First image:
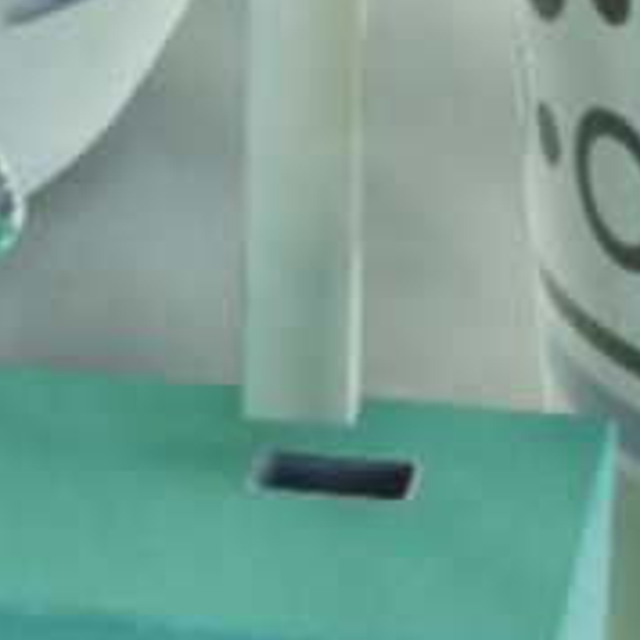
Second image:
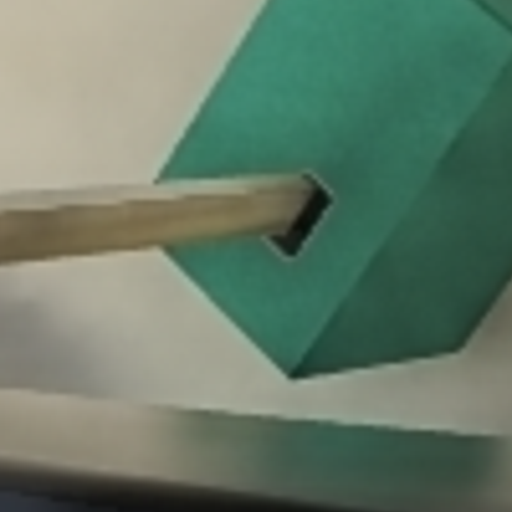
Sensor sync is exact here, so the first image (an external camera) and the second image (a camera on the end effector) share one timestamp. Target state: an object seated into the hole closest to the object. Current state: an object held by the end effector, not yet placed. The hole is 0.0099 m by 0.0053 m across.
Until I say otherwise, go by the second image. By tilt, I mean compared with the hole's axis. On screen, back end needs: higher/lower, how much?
Higher, 2°
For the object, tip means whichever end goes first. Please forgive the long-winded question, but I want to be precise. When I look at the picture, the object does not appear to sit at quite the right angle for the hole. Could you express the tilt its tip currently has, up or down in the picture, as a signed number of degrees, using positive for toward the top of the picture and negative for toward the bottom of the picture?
+2°
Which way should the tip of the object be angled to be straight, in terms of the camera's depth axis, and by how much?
Toward the camera, 3°
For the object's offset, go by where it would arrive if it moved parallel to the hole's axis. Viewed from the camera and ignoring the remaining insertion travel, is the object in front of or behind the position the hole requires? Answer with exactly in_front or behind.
in_front
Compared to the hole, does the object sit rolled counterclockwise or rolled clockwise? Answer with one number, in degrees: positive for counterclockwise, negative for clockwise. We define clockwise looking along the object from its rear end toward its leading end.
1
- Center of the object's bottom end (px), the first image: [299, 413]
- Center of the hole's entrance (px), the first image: [334, 475]
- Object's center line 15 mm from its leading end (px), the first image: [304, 194]
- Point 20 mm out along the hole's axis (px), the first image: [341, 193]
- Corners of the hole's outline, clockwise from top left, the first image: [265, 449], [416, 462], [404, 501], [252, 487]
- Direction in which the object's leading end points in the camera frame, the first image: [0.00, 0.89, 0.46]
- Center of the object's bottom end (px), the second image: [292, 203]
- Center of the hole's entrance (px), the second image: [298, 216]
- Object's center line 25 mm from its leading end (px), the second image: [178, 215]
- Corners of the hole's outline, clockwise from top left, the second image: [304, 171], [333, 198], [291, 261], [263, 233]
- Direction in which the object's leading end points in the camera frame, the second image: [0.57, 0.02, 0.82]
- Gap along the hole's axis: 4.0 mm
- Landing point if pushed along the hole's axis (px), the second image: [311, 202]
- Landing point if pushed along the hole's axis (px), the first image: [297, 468]
